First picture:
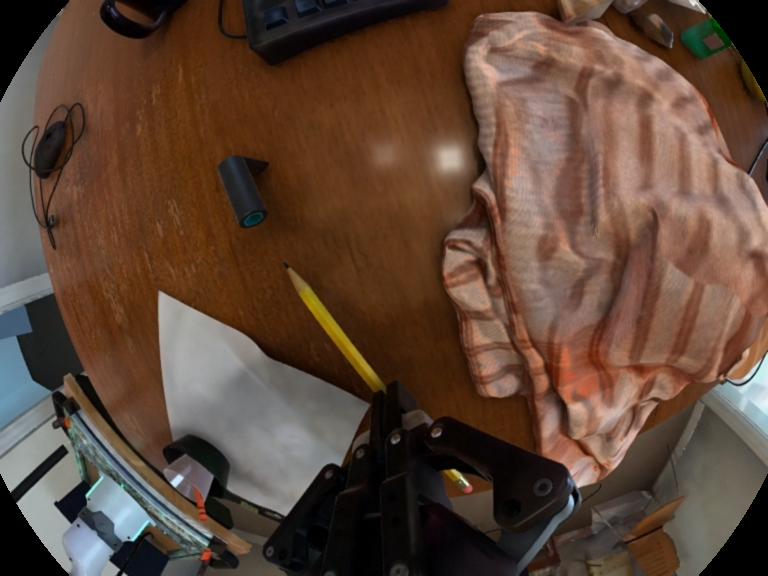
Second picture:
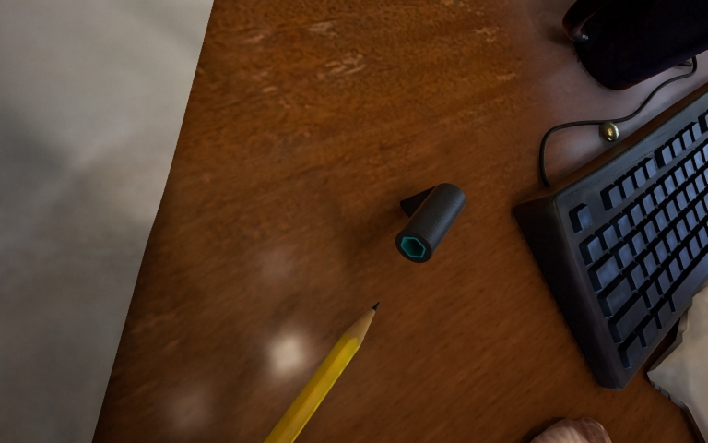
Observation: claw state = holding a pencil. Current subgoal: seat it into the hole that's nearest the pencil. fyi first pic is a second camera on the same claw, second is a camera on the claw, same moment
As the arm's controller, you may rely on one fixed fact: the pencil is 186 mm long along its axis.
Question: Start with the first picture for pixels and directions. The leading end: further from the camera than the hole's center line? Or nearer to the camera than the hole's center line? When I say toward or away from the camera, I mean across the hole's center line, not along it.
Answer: further

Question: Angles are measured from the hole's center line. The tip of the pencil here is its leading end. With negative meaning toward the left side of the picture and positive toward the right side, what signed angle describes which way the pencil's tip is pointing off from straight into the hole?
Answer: -8.2°
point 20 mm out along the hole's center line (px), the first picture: x=267, y=250
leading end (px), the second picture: x=379, y=301
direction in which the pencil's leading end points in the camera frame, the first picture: [-0.58, -0.81, -0.08]
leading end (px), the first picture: x=283, y=261
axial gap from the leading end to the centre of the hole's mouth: 2.93 cm
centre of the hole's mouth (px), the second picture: x=412, y=247
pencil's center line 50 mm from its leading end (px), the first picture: x=340, y=339
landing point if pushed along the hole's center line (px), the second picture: x=412, y=255
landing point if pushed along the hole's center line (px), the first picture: x=262, y=216
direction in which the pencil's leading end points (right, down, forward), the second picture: [0.57, -0.65, 0.50]
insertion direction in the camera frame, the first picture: [-0.49, -0.87, 0.07]

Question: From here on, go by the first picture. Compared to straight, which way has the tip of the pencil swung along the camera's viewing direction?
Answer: Toward the camera
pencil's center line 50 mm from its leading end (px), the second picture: x=296, y=417
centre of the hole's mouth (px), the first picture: x=253, y=219
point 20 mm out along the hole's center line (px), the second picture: x=390, y=277
